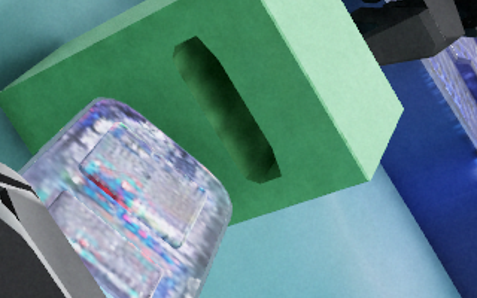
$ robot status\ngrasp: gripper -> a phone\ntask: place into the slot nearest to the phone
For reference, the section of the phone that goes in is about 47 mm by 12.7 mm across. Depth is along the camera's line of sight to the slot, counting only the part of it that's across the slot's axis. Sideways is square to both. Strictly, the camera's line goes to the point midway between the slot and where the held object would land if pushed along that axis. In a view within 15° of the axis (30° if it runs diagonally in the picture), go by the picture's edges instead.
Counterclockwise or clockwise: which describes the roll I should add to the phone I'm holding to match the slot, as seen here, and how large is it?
Clockwise, 21°.
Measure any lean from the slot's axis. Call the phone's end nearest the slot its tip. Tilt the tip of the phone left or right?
Right
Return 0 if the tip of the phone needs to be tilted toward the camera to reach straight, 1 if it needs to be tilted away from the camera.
0
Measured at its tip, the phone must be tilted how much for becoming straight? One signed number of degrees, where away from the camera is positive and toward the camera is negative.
-11°
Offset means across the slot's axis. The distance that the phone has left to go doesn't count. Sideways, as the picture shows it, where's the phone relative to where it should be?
Too far left
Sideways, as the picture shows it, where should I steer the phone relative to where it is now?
Further right
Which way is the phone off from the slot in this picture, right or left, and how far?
Left, 6.2 mm
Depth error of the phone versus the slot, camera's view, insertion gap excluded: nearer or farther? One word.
farther
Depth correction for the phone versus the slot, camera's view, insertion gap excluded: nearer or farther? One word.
nearer
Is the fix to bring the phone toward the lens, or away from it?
Toward the lens, 4.9 mm.
